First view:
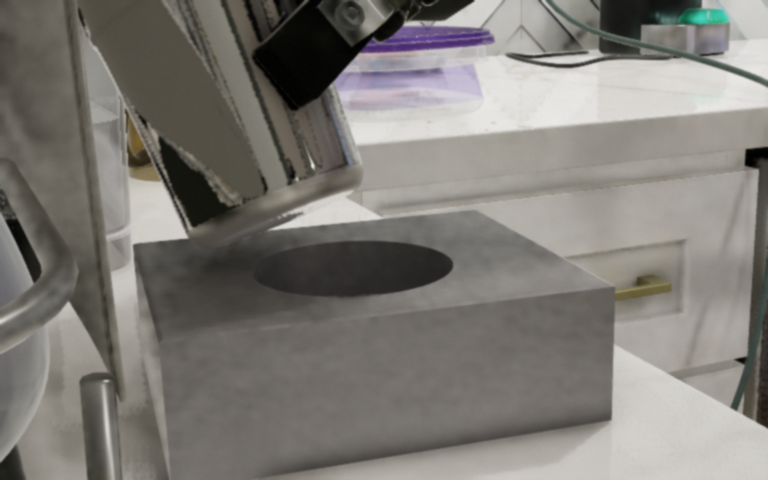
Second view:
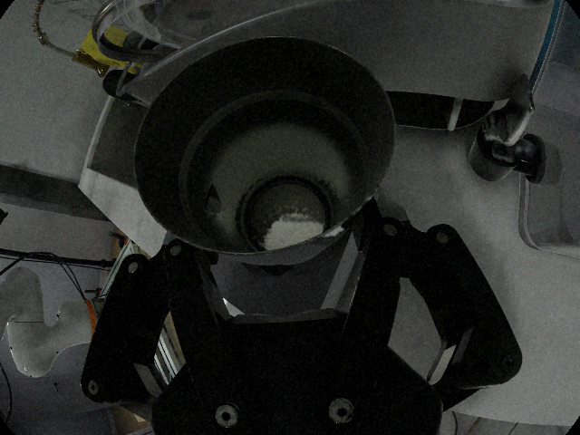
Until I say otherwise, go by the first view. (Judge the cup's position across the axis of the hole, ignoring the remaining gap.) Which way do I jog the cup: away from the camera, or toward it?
toward
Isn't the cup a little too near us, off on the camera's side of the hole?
No
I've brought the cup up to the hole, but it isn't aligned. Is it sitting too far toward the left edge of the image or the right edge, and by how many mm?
The left edge, 20 mm
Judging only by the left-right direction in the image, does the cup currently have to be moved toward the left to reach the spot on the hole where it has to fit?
No
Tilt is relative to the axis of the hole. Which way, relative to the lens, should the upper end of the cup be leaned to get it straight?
Toward the lens
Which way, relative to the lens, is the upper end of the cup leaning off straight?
Away from the lens
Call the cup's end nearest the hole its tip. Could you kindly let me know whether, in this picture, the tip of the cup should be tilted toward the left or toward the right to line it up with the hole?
The tip should be tilted toward the left.
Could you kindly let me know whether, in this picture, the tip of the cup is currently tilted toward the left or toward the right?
The tip is tilted toward the right.
